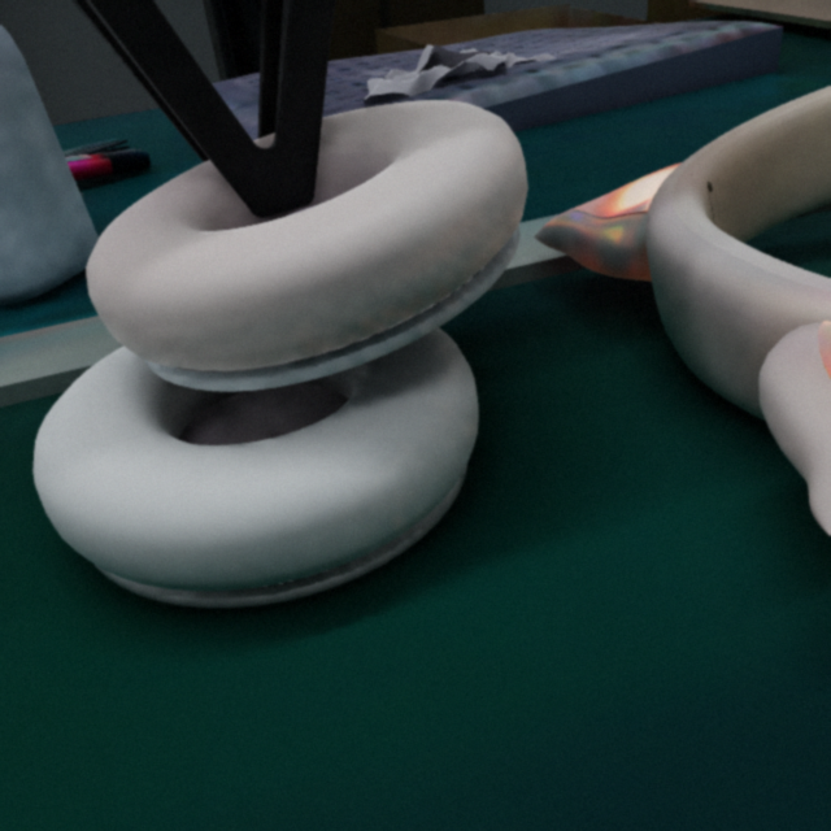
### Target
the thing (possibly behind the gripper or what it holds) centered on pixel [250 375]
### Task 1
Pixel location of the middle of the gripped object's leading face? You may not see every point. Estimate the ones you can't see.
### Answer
(329, 279)
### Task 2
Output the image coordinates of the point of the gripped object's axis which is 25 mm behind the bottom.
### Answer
(289, 174)
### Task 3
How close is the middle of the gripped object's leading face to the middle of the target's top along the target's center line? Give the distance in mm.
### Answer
11.1 mm
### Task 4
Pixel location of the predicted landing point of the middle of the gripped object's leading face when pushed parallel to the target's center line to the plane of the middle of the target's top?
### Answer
(336, 323)
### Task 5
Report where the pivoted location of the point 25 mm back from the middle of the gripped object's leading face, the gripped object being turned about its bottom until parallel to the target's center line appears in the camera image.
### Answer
(310, 169)
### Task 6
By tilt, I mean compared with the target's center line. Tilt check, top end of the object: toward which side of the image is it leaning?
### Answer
Left
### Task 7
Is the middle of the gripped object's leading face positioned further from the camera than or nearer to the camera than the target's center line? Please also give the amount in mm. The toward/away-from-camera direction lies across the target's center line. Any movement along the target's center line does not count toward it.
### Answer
further, 17.7 mm
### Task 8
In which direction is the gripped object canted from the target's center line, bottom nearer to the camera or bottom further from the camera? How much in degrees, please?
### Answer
0 degrees
